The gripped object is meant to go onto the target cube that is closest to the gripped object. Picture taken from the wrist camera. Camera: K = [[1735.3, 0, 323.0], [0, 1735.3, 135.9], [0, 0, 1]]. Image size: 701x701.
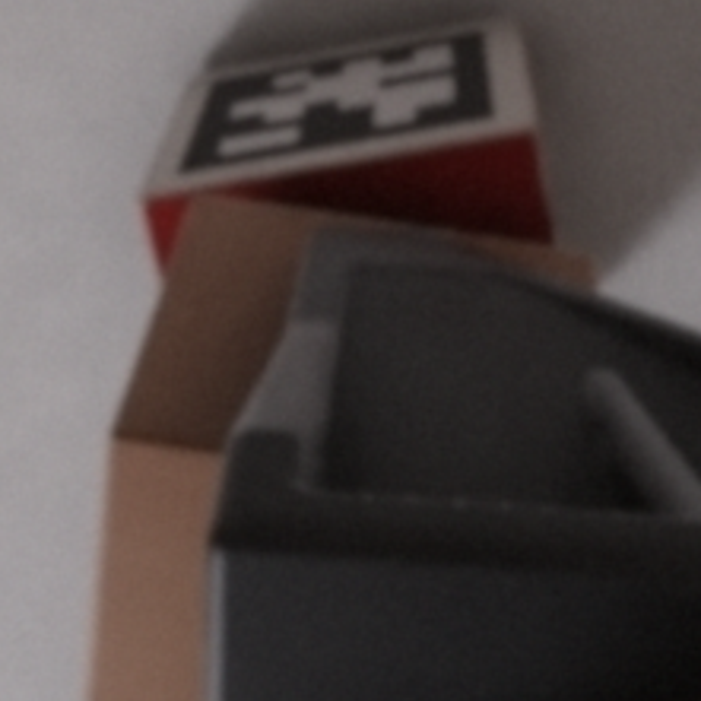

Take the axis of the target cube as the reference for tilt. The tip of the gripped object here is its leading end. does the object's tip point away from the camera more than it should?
no
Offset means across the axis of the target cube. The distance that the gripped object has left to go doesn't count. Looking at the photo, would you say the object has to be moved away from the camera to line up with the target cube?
No
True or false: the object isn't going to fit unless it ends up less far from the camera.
True
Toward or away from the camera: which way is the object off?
Away from the camera
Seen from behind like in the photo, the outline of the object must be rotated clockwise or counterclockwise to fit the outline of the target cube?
counterclockwise
